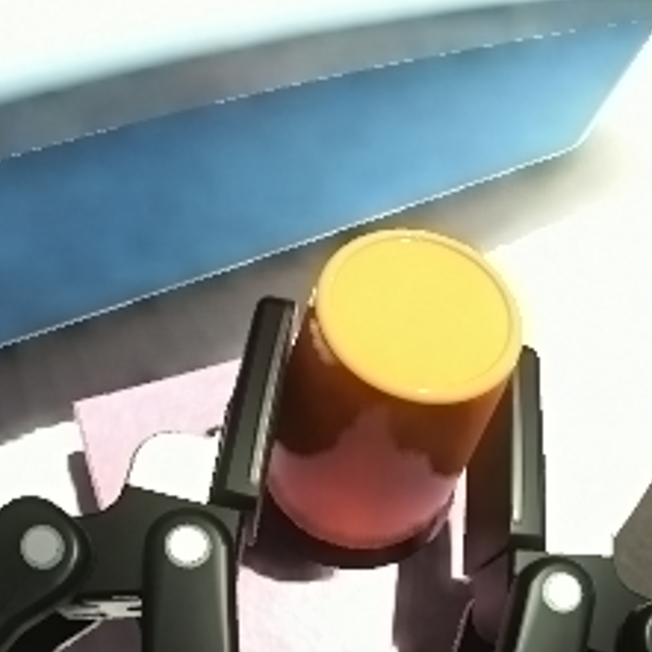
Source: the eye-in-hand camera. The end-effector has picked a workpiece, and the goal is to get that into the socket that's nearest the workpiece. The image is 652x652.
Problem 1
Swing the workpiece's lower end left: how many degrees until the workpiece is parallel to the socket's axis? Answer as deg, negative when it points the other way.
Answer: -1

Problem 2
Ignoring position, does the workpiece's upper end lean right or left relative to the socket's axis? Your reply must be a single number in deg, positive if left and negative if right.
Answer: -1

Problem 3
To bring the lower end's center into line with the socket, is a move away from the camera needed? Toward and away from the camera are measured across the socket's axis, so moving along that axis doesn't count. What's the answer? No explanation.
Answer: no
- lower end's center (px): (359, 456)
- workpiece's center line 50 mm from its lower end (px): (418, 318)
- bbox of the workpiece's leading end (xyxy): [260, 374, 453, 548]
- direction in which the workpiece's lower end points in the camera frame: [-0.19, 0.72, 0.67]
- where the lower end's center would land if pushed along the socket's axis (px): (358, 459)
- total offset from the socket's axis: 2 mm
